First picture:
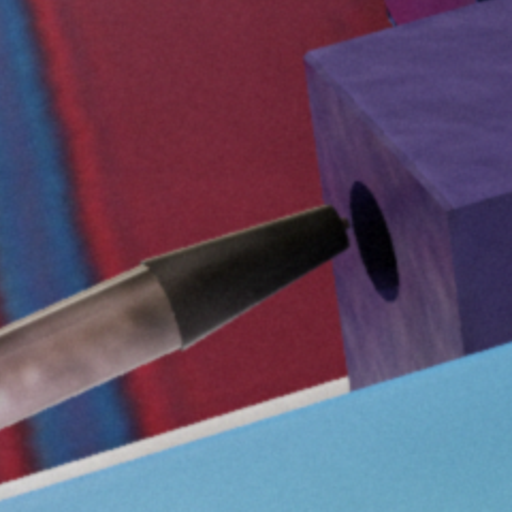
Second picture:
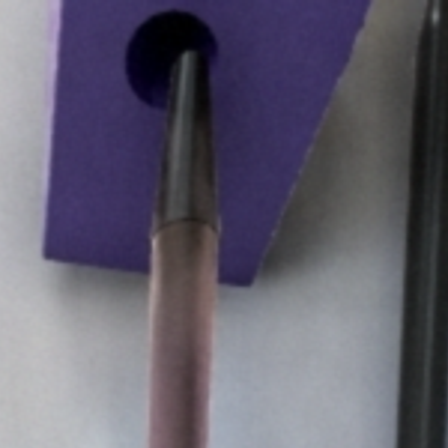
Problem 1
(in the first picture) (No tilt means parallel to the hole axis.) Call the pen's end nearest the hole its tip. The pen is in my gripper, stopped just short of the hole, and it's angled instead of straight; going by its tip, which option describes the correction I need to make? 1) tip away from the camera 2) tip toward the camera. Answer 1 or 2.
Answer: 1
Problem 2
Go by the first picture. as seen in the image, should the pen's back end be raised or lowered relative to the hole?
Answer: it should be raised.
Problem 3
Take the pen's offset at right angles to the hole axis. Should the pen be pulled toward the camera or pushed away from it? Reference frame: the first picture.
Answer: pushed
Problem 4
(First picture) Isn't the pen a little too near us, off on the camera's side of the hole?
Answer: Yes
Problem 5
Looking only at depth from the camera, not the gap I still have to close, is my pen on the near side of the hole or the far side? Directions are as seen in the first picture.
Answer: It's on the near side.
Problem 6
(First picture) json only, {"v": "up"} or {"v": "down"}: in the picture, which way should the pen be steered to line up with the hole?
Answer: {"v": "down"}
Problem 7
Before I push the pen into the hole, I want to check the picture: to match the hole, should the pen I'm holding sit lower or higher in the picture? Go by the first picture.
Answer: lower
